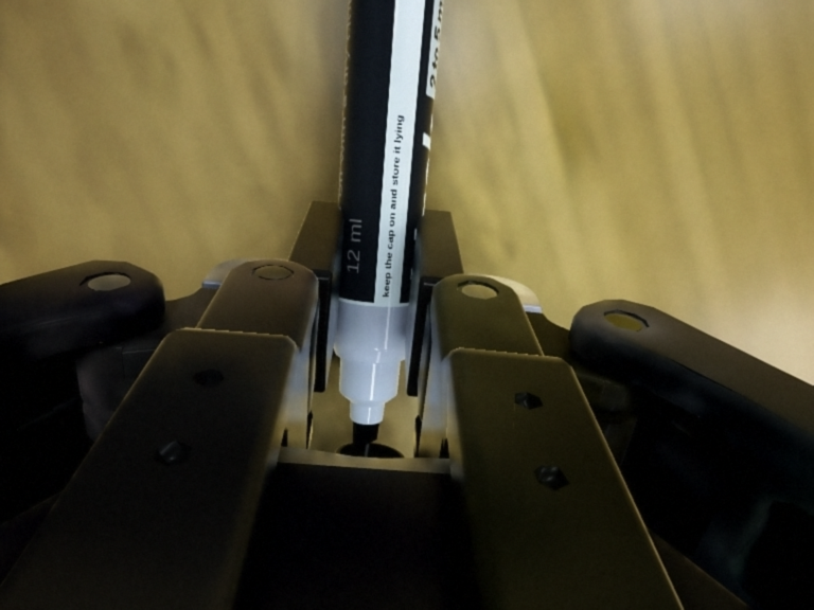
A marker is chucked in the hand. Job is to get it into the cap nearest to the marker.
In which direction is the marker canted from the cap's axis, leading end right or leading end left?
right
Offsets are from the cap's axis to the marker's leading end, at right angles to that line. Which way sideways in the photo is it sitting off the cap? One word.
left
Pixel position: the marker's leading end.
(360, 449)
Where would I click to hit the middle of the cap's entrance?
(370, 455)
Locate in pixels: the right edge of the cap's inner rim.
(401, 459)
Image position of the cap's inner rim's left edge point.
(340, 451)
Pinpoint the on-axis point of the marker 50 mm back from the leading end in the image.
(376, 209)
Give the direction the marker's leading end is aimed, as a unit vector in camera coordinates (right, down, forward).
[-0.08, 0.98, 0.17]
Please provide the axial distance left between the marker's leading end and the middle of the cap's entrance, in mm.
1.0 mm
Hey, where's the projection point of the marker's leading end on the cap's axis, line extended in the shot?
(371, 451)
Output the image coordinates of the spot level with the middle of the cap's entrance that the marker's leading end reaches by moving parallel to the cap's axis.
(359, 453)
